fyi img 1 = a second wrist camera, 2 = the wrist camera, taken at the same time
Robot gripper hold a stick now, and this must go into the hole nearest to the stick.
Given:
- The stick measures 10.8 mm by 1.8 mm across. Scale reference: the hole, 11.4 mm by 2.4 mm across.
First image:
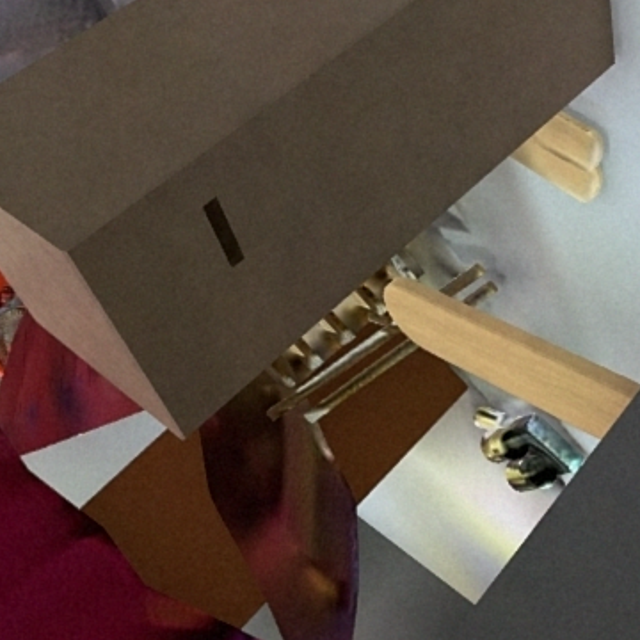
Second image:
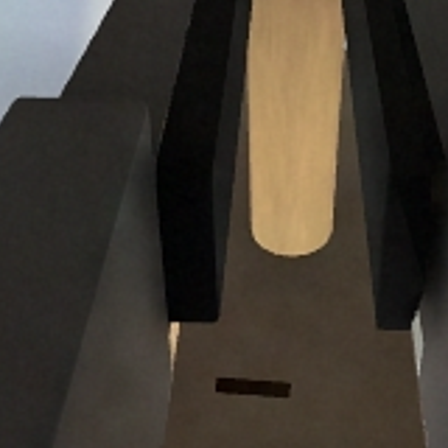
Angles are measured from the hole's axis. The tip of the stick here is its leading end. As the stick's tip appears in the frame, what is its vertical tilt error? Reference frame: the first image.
Tip tilted down

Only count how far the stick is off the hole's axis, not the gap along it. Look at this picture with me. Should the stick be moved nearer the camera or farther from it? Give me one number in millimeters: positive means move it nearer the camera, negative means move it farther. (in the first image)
+5.0 mm

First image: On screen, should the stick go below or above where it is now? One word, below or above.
below

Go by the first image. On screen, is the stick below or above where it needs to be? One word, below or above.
above

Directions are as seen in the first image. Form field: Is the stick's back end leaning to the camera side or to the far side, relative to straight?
The back end leans 4° to the camera side.

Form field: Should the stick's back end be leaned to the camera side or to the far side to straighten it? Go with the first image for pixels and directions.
The back end should be leaned 4° to the far side.
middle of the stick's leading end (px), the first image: (389, 301)
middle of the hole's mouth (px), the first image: (224, 233)
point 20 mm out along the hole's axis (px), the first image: (321, 290)
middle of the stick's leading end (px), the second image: (291, 252)
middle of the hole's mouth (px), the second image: (253, 387)
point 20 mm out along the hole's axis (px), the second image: (264, 309)
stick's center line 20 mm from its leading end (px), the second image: (293, 147)
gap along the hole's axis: 26.1 mm
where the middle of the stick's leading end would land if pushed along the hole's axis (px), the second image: (274, 357)
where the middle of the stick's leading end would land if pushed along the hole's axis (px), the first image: (259, 228)
